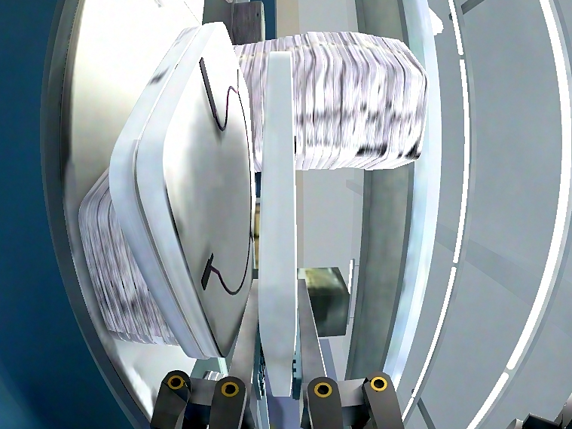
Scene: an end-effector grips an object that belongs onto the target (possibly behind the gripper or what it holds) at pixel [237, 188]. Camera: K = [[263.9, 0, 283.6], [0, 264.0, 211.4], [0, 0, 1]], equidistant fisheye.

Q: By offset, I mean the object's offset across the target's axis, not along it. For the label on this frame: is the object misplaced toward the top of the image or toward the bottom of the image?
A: Bottom
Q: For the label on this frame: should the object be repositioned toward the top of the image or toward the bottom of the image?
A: Top
